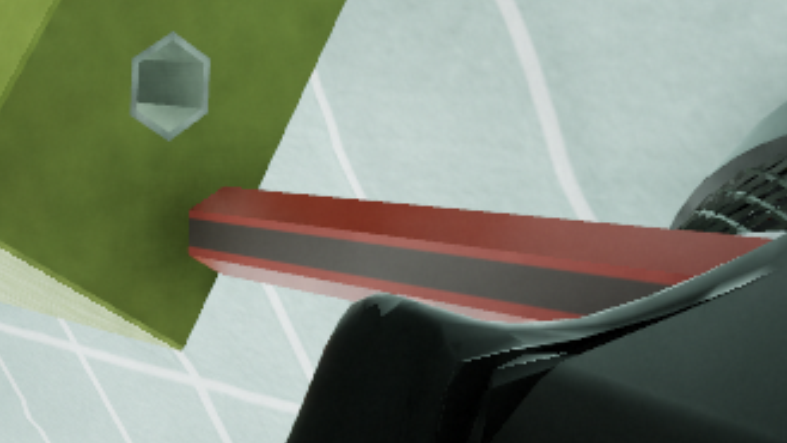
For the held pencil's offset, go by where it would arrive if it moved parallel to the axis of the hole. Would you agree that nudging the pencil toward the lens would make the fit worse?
No
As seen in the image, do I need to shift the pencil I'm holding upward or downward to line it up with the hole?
upward
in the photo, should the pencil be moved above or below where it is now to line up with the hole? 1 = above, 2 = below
1
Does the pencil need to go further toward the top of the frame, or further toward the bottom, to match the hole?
Further toward the top
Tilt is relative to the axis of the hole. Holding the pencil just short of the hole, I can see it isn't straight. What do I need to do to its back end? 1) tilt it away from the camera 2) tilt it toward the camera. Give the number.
1
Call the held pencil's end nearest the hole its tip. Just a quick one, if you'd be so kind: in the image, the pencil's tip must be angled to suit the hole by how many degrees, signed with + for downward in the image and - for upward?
-1.6°
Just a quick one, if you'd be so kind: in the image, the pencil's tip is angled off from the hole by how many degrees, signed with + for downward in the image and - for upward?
+1.6°
